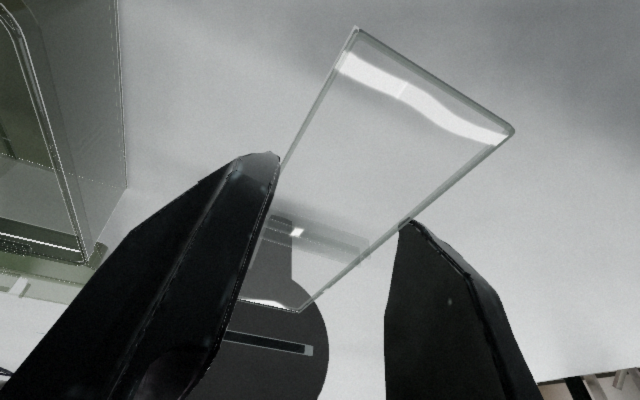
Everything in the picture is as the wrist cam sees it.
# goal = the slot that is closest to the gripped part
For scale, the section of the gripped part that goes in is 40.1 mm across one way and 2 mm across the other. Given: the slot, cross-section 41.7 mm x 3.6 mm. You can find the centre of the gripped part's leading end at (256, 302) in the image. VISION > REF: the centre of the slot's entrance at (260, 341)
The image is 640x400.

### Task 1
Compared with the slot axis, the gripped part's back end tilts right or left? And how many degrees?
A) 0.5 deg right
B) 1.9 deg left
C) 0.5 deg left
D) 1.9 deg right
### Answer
D
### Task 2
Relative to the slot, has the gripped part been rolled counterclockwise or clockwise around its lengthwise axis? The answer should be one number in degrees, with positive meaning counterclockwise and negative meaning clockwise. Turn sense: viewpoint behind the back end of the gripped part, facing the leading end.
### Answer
1.0
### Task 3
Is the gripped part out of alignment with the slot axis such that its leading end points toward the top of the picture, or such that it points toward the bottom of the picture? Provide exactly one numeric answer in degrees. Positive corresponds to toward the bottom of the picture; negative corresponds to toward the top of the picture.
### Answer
2.6
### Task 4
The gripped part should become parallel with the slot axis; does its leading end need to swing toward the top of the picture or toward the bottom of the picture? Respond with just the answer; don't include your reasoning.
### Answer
up
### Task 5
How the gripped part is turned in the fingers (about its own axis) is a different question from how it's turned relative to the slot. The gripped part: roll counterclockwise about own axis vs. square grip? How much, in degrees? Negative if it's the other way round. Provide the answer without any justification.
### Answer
7.6
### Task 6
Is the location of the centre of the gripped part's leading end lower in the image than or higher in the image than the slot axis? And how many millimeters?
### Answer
higher, 13 mm
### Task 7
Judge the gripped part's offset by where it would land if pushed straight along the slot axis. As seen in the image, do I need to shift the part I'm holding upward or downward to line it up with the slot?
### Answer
downward
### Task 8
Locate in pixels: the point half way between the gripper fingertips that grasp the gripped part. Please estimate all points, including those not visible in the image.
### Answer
(343, 191)
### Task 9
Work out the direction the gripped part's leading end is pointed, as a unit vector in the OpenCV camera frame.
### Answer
[-0.47, 0.61, 0.64]
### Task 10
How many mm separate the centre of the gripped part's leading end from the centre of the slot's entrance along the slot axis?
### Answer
8 mm
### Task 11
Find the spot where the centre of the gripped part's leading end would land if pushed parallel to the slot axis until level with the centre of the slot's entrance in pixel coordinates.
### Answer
(252, 308)
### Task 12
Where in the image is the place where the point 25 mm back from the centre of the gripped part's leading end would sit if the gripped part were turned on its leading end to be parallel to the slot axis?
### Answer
(275, 280)
